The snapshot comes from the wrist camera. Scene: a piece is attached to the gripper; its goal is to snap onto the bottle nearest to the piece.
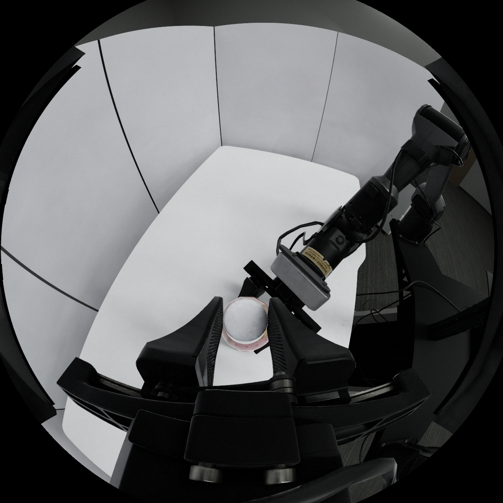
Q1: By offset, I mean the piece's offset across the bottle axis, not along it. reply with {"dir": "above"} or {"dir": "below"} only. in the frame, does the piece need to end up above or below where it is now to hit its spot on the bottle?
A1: {"dir": "above"}

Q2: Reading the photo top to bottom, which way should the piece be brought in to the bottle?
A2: Toward the top

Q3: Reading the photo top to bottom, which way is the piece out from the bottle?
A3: Toward the bottom
